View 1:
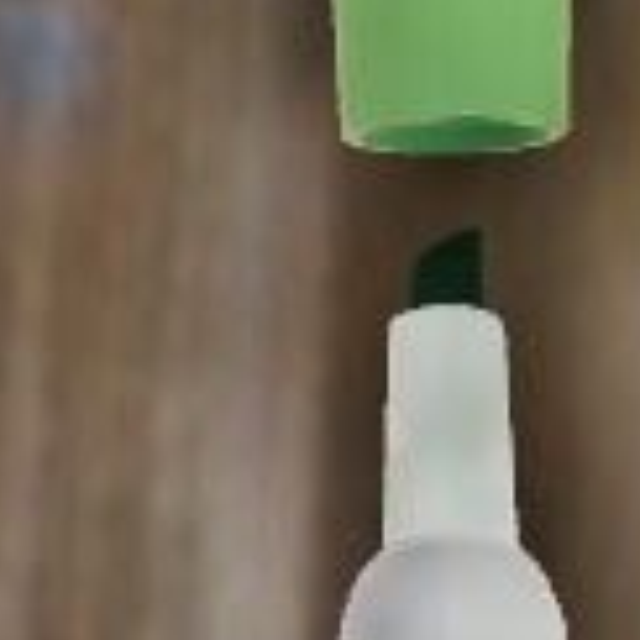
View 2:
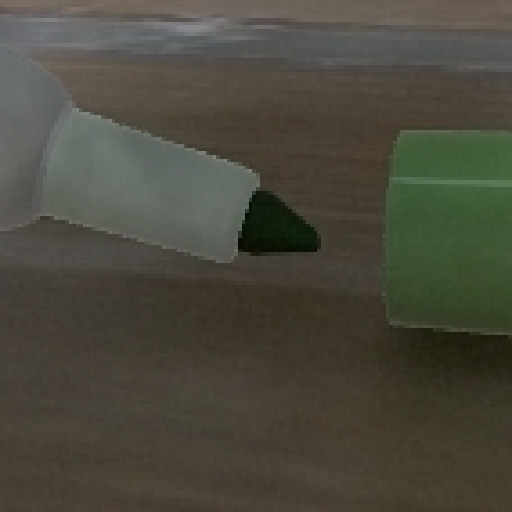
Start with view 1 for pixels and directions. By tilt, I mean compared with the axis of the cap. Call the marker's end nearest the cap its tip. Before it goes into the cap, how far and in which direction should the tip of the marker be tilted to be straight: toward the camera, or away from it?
14° toward the camera
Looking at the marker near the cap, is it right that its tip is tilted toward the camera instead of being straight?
No
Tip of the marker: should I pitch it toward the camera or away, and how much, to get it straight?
Toward, 14°
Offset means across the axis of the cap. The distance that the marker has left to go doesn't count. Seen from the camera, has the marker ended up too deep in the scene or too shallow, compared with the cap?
Too deep
